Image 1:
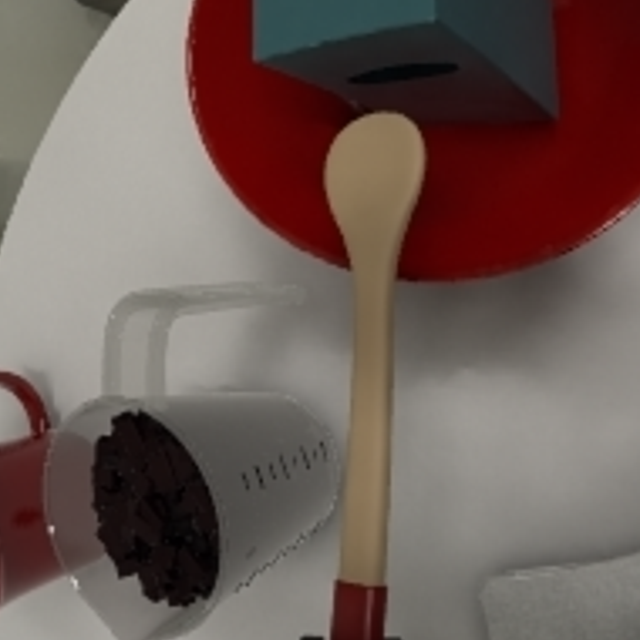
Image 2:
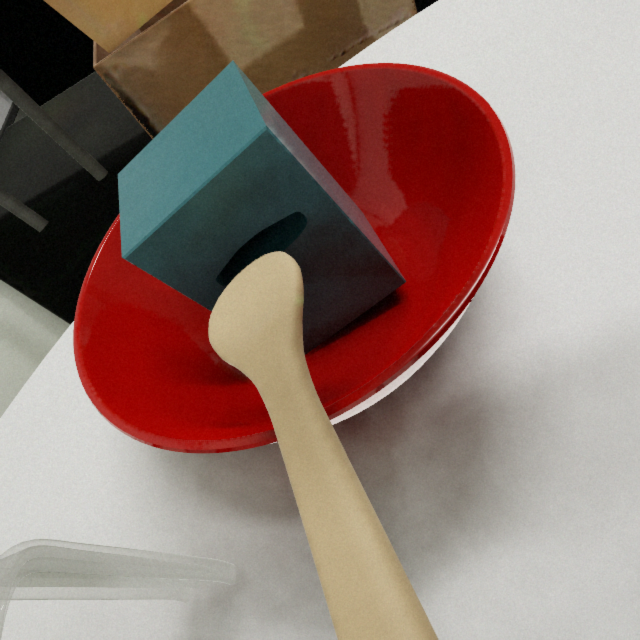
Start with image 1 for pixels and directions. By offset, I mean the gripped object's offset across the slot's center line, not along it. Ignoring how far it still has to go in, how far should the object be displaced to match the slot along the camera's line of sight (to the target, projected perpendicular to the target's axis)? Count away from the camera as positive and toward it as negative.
+5.5 mm
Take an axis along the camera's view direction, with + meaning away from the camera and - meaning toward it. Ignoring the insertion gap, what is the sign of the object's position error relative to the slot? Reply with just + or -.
-
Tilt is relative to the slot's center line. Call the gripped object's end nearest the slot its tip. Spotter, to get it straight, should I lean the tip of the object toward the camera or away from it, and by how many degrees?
Toward the camera, 13°
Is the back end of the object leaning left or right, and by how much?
Right, 2°
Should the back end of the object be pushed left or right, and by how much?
Left, 2°
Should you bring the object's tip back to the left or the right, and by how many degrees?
The right, 2°
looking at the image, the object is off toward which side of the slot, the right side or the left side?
the left side
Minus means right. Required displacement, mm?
-7.6 mm
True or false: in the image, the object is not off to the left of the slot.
False
